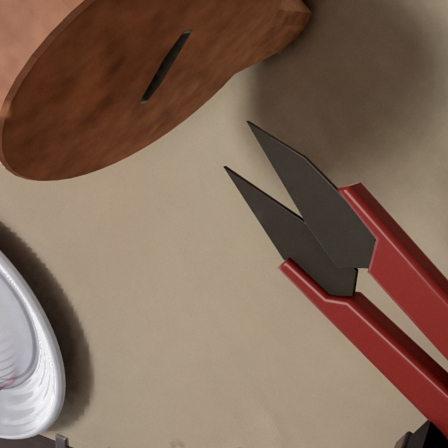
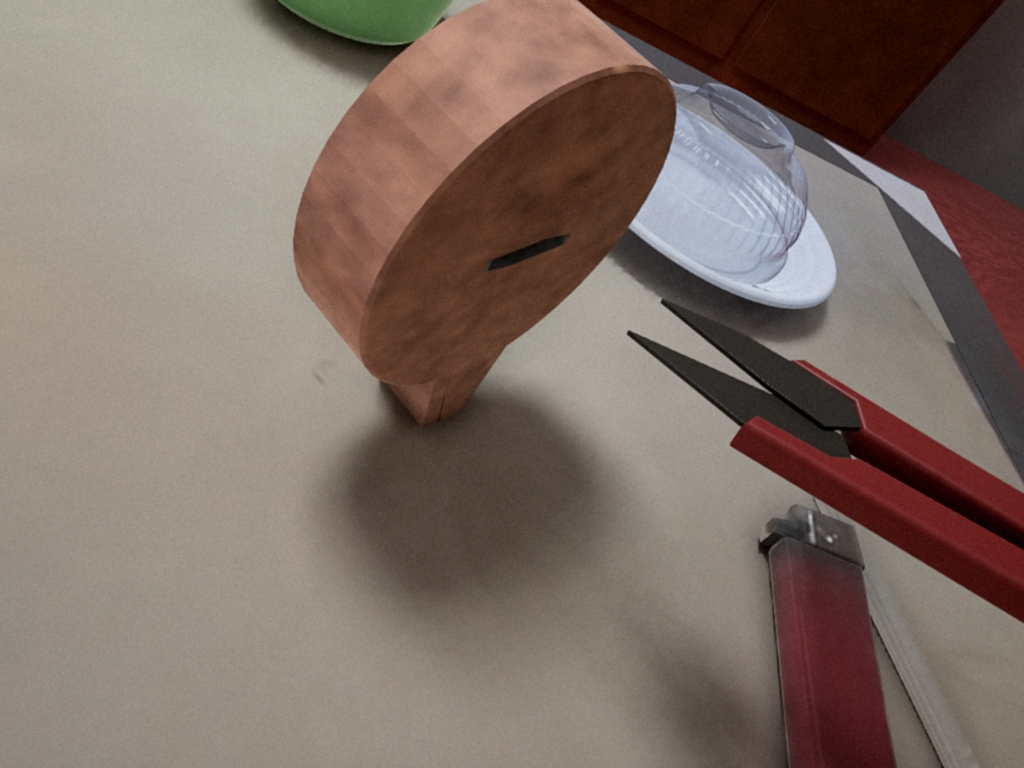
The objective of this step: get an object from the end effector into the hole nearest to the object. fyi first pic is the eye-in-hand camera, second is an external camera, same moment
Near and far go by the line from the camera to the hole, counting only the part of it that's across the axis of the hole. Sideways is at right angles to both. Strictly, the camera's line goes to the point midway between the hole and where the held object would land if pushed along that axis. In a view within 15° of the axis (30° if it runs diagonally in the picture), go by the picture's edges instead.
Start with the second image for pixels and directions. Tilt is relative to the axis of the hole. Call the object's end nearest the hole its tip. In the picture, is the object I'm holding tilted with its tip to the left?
Yes

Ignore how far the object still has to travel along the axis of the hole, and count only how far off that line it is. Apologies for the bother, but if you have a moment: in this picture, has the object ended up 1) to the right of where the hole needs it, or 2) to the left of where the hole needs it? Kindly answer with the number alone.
1

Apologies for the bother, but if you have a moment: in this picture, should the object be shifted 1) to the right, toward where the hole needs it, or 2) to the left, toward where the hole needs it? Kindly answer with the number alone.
2
